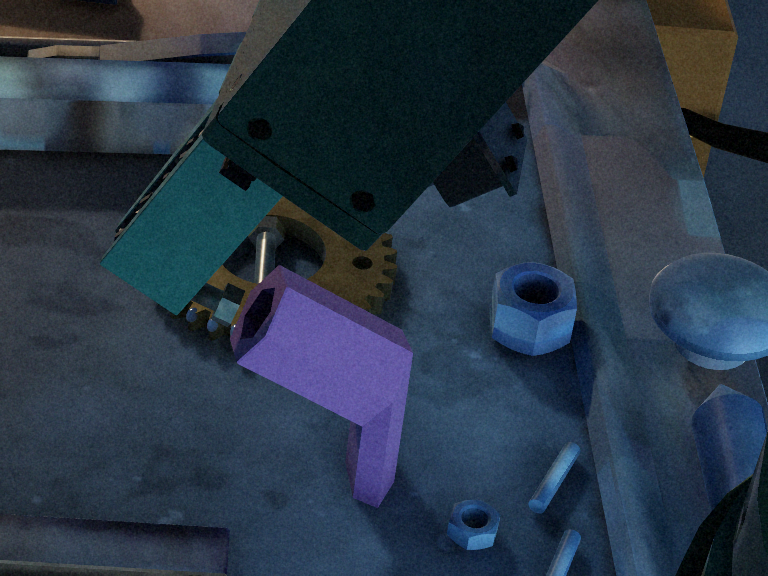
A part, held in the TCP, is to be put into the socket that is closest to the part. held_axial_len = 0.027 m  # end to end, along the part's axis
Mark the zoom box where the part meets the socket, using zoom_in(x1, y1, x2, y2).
zoom_in(180, 230, 310, 360)
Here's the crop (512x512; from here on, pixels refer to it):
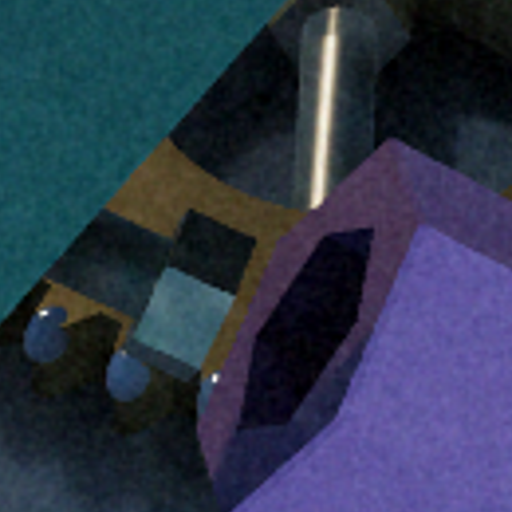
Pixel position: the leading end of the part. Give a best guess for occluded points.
(222, 311)
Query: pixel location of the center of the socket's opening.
(305, 328)
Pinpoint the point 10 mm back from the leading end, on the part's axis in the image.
(86, 248)
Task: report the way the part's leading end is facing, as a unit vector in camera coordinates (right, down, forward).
[0.90, 0.42, 0.13]
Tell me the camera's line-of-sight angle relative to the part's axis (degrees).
86°
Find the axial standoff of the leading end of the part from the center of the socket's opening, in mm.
5 mm
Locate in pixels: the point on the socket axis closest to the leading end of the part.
(243, 296)
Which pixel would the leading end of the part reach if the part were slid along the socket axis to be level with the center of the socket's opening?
(284, 343)
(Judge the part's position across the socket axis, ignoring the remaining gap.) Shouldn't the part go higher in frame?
Yes
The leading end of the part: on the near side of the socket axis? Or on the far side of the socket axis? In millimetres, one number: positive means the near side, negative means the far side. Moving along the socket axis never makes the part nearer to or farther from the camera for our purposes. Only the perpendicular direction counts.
-2
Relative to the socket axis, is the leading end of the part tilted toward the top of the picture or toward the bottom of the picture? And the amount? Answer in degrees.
Up, 3°
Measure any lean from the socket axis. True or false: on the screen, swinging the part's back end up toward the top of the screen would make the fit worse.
False
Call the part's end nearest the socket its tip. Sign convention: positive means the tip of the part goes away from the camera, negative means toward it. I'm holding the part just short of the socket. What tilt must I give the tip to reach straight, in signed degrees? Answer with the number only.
15
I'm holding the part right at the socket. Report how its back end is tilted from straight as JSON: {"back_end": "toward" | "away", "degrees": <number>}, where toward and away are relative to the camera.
{"back_end": "away", "degrees": 15}
